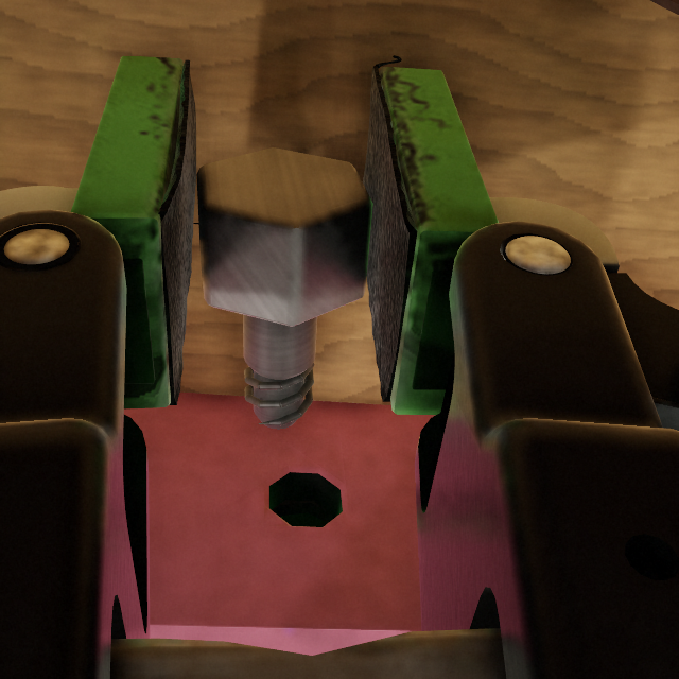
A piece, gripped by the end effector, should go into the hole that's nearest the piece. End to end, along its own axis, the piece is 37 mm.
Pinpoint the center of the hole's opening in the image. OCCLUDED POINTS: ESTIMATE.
(306, 495)

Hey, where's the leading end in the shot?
(278, 418)

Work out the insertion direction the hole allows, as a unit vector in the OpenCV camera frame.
[-0.14, 0.81, 0.57]

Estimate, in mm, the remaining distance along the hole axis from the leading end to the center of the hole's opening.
15.1 mm

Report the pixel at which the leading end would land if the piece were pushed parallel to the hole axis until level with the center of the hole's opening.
(268, 491)

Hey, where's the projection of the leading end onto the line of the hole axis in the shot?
(318, 422)

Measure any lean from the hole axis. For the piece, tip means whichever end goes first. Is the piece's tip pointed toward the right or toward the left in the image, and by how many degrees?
Toward the right, 4.8°

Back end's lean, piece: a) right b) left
b

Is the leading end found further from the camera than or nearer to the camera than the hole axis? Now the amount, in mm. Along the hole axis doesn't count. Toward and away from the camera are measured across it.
0.4 mm nearer

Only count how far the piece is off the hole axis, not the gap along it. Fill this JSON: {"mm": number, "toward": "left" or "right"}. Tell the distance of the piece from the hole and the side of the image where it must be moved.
{"mm": 5.9, "toward": "right"}

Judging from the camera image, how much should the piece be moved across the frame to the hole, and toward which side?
5.9 mm toward the right
